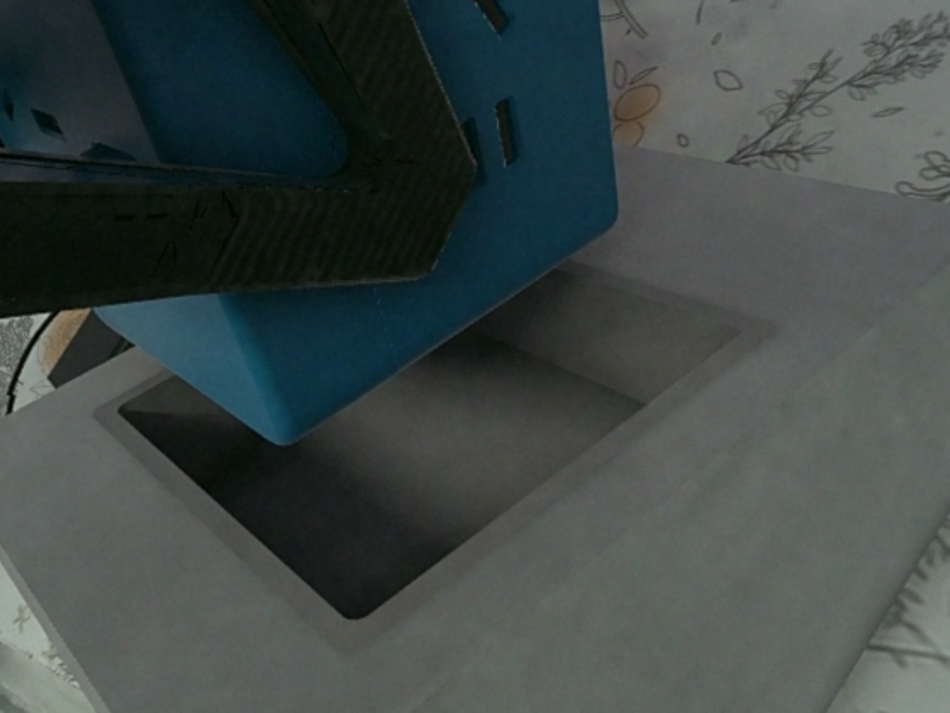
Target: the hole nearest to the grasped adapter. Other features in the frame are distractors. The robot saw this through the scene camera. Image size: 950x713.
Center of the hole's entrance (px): (405, 372)
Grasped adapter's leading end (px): (345, 282)
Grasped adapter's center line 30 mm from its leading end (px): (280, 82)
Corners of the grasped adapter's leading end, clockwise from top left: (100, 324), (382, 170), (615, 236), (287, 459)
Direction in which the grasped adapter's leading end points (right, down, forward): [0.21, 0.75, 0.63]
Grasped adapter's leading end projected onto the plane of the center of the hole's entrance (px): (355, 317)
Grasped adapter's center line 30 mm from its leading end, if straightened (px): (281, 80)
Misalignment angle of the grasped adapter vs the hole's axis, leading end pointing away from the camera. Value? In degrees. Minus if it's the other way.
1
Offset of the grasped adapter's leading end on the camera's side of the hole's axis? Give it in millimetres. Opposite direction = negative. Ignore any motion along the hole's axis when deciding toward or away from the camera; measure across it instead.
-19.6
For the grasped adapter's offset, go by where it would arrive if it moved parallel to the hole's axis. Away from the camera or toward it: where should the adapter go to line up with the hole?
Toward it
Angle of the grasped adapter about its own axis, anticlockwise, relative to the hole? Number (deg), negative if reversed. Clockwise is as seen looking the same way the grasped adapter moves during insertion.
1
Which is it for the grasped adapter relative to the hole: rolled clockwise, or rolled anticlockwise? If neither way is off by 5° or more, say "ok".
ok
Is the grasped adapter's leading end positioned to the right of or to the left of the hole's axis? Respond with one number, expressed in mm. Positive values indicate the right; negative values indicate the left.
-4.6
